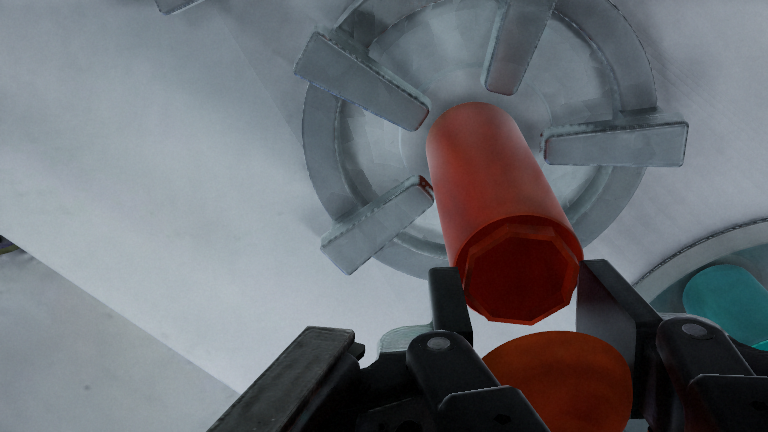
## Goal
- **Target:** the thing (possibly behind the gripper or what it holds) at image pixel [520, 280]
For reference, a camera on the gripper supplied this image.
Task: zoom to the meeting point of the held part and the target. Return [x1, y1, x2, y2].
[360, 82, 710, 432]
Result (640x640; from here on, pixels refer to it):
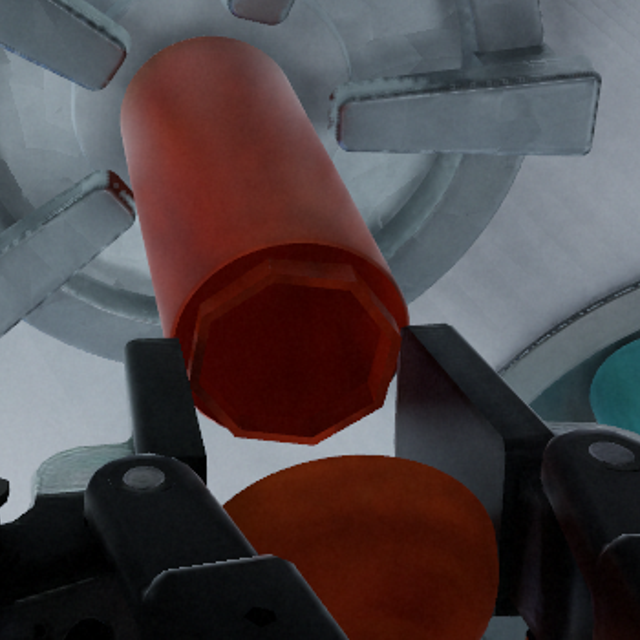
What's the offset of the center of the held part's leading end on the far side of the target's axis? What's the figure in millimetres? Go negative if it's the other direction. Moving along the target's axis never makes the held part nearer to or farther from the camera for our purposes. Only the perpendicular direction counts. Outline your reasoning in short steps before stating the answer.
Leading end at (338, 566), target at (294, 362)
Gap along the axis ≈ 34.6 mm
Pushed straight on, it lands at (296, 388)
Its miss has a component of 25.9 px away from the camera
Scale that way ≈ 5.88 px/mm
Offset = 25.9 / 5.88 = 4.4 mm
Answer: 4.4
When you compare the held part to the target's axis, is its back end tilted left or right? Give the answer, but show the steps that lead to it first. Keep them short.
Leading end at (338, 566)
10 mm back along its center line: (357, 637)
If it were straight, that would be at (354, 633)
The difference has a component of 2.7 px right
At about 9.49 px/mm, that's 2.7 / 9.49 = 0.3 mm
Its back end leans asin(0.3 / 10) = 2° that way, so its leading end points left
Answer: Right
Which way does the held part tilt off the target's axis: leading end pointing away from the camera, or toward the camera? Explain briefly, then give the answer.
If it were straight, the held part would be seen about 45° from end-on
It's seen about 48° from end-on
Its back end leans 48 - 45 = 3° away from the camera, so its leading end points toward the camera
Answer: Toward
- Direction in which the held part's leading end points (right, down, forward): [0.00, -0.53, 0.85]
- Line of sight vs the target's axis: 35 deg
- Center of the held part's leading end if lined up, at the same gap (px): (335, 537)
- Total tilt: 4 deg
